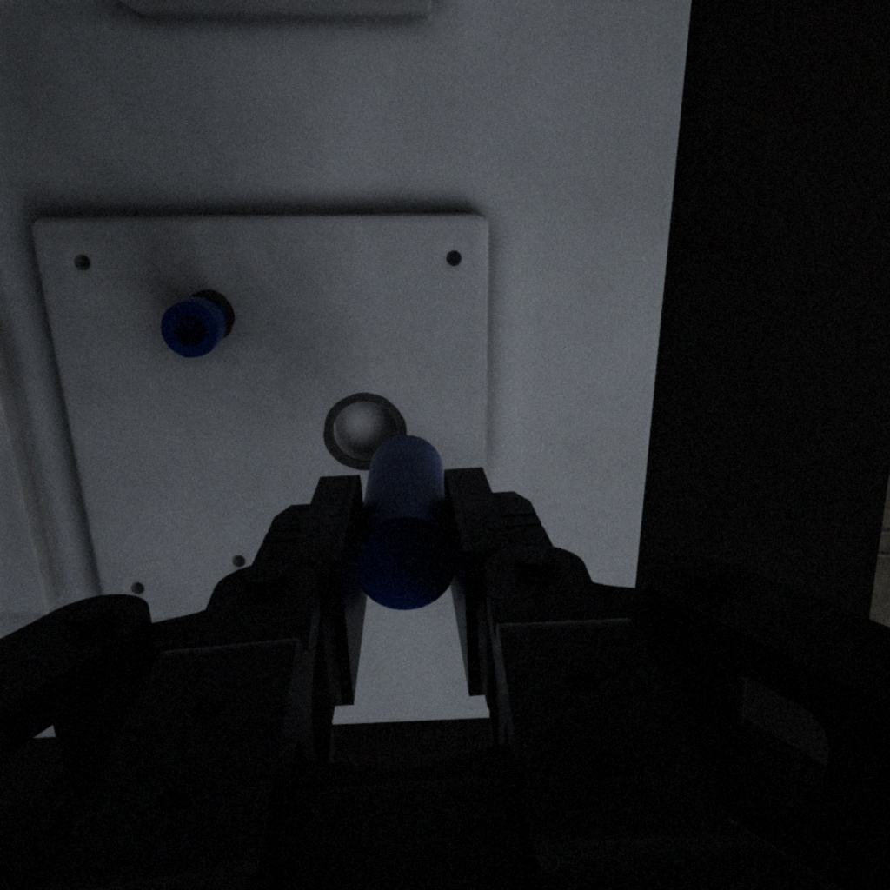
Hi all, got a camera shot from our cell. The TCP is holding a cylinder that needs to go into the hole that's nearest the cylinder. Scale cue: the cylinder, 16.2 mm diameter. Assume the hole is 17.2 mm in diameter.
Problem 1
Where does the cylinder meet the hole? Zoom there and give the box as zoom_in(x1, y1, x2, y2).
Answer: zoom_in(260, 320, 550, 610)
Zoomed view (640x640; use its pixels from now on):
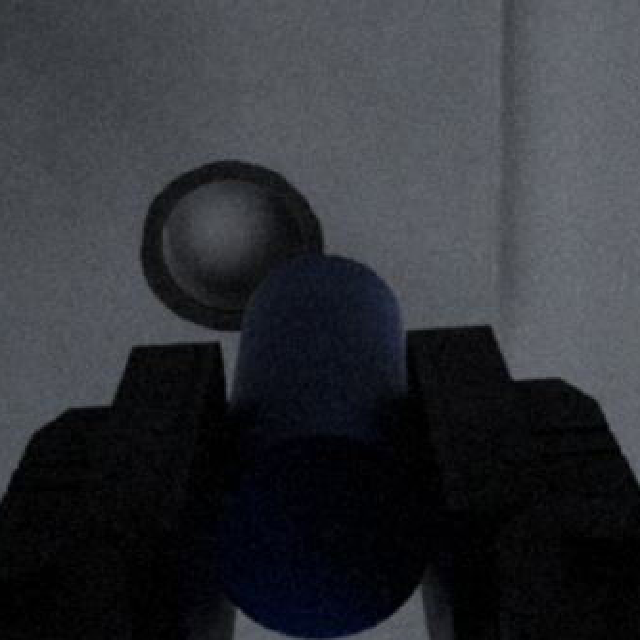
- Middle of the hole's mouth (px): [232, 247]
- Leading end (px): [322, 329]
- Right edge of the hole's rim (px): [303, 252]
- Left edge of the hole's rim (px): [160, 242]
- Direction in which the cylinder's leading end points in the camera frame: [-0.05, -0.28, 0.96]
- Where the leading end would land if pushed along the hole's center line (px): [321, 227]
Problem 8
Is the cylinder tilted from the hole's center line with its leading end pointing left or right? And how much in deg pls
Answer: Right, 1 degree
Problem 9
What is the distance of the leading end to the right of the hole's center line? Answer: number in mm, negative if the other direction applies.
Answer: +11
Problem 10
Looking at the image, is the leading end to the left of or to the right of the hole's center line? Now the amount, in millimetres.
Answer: Right, 11 mm
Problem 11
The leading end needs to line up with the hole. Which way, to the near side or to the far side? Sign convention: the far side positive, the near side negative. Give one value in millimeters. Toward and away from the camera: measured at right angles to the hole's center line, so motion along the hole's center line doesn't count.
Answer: +3
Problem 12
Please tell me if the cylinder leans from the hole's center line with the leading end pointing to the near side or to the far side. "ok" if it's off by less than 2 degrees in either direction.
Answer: Far side
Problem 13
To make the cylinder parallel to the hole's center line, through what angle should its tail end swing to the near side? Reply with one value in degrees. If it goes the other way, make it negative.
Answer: -3
